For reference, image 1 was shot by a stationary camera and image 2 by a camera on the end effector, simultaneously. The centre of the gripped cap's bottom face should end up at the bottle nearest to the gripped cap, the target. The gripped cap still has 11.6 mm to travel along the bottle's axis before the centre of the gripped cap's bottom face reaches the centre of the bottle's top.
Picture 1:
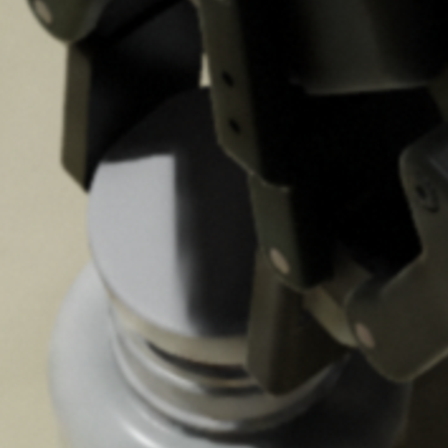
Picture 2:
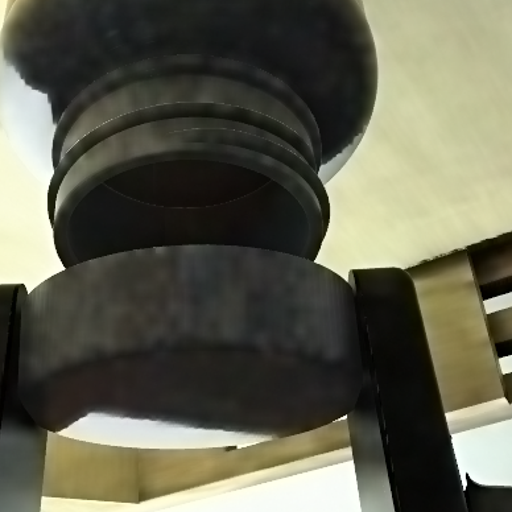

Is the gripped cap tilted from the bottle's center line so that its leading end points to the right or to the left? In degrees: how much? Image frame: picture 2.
1 degree left
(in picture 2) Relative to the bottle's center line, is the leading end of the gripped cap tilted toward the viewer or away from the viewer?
Toward
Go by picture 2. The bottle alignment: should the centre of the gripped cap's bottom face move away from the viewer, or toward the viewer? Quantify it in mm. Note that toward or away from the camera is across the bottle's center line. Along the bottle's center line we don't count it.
0 mm
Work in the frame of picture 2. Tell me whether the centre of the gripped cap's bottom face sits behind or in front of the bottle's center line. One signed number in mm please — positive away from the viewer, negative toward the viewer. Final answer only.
0
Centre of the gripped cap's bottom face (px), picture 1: [232, 236]
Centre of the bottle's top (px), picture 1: [230, 275]
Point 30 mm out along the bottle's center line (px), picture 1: [231, 175]
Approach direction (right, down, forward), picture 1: [-0.02, 0.47, 0.88]
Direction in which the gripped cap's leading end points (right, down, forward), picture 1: [0.13, 0.34, 0.93]
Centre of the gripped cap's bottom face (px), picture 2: [188, 317]
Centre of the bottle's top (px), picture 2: [188, 243]
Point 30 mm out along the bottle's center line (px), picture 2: [192, 460]
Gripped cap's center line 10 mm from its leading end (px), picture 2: [192, 398]
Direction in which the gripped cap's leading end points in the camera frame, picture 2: [-0.03, -0.88, 0.48]
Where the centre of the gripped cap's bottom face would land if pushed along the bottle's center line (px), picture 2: [187, 242]
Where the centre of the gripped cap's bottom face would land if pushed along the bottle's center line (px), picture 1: [232, 274]
